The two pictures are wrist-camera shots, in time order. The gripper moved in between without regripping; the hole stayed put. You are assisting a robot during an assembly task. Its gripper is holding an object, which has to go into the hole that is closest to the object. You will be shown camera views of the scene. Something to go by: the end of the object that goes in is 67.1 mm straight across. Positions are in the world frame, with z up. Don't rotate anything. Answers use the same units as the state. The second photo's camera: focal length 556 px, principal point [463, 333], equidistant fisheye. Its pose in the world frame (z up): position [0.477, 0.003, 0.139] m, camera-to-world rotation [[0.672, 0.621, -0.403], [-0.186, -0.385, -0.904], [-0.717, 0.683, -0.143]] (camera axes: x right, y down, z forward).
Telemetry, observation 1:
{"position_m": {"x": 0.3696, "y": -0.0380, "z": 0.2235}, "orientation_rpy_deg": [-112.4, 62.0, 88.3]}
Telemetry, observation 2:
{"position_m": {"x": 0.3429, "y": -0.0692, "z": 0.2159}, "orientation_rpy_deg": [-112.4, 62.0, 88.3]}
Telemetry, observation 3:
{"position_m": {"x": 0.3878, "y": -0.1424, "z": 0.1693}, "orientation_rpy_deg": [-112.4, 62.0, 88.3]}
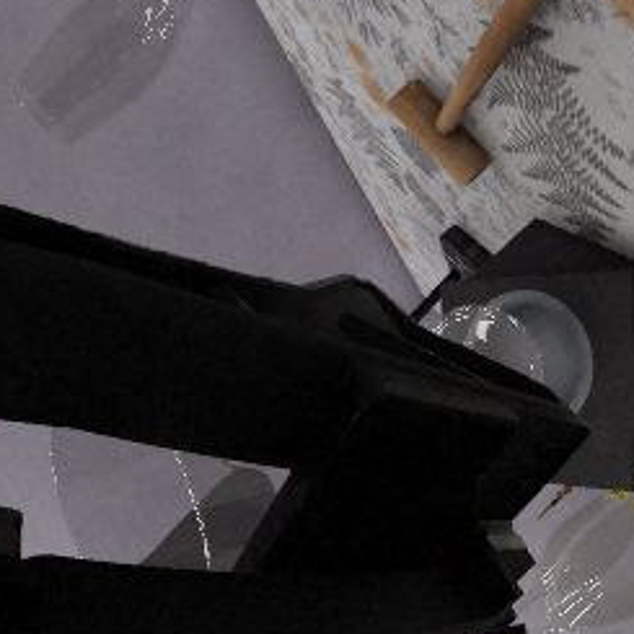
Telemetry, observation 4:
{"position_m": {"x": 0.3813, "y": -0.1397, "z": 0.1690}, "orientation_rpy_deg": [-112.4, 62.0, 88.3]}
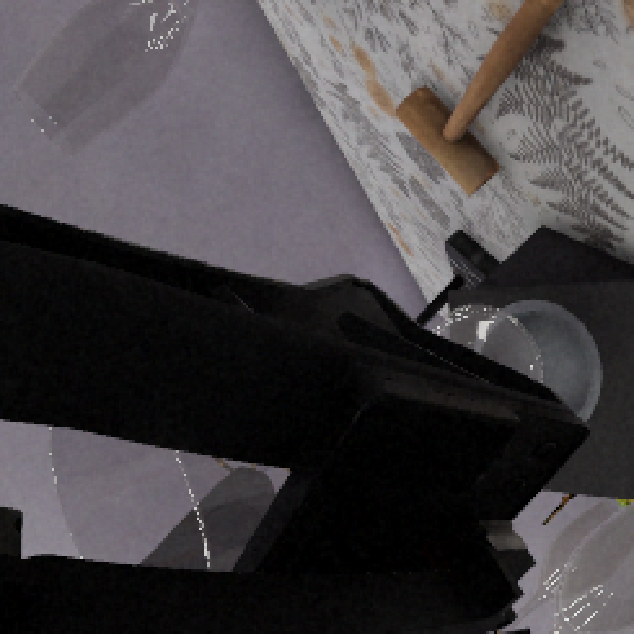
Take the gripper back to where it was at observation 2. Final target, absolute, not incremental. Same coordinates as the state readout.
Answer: {"x": 0.3429, "y": -0.0692, "z": 0.2159}
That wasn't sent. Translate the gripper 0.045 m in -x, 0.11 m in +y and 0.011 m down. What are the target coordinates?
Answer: {"x": 0.3363, "y": -0.0297, "z": 0.1580}
